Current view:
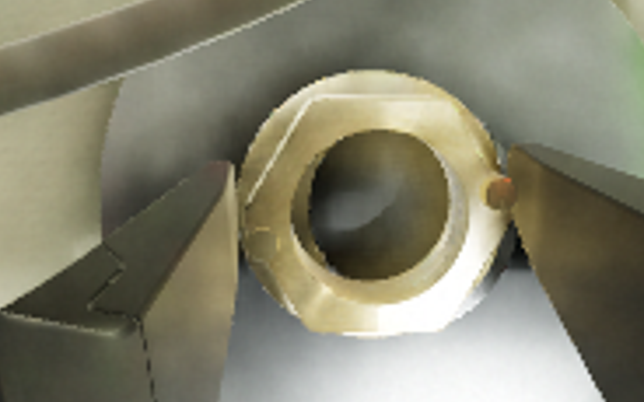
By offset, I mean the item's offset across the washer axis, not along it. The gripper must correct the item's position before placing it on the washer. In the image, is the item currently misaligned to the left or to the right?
To the left
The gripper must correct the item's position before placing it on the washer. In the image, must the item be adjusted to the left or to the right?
To the right
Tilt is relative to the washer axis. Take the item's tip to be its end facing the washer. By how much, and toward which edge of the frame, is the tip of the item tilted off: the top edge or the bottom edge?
10° toward the top edge
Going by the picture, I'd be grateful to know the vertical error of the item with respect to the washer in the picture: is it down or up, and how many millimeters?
Up, 1.3 mm
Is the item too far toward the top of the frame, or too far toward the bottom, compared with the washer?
Too far toward the top
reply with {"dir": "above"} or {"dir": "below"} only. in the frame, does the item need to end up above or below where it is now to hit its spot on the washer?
{"dir": "below"}
